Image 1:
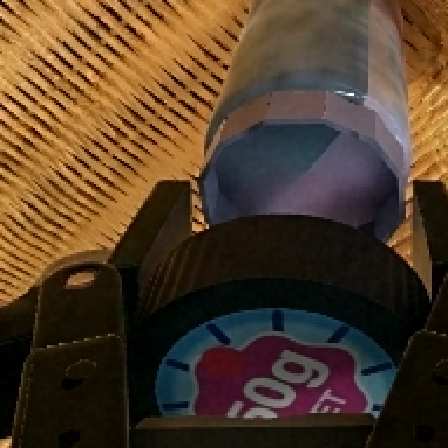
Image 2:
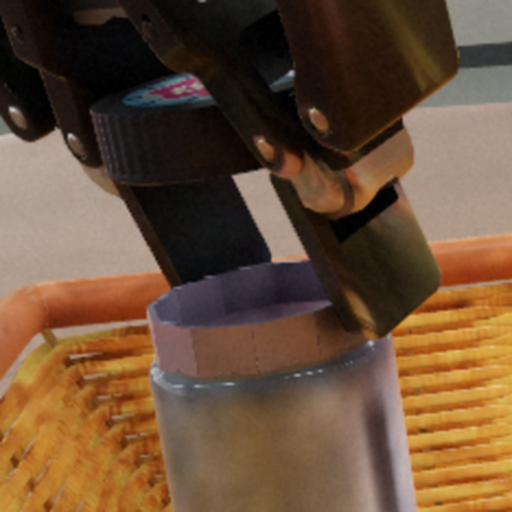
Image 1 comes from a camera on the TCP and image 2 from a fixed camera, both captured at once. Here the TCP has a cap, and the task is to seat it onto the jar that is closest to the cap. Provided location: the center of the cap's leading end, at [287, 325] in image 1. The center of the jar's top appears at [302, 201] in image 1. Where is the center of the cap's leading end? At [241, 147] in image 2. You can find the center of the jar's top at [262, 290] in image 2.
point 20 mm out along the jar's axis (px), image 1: [292, 278]
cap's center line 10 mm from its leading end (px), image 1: [281, 376]
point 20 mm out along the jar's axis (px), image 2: [247, 194]
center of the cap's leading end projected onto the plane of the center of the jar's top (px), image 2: [263, 289]
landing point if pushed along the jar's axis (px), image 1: [304, 203]
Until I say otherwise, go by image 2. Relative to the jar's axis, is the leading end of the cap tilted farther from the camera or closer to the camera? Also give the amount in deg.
farther, 1 degree
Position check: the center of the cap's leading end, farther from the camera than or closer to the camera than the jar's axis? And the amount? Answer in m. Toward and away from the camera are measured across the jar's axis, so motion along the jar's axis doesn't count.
farther, 0.001 m
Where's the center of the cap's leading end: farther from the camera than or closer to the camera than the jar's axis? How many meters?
farther, 0.001 m
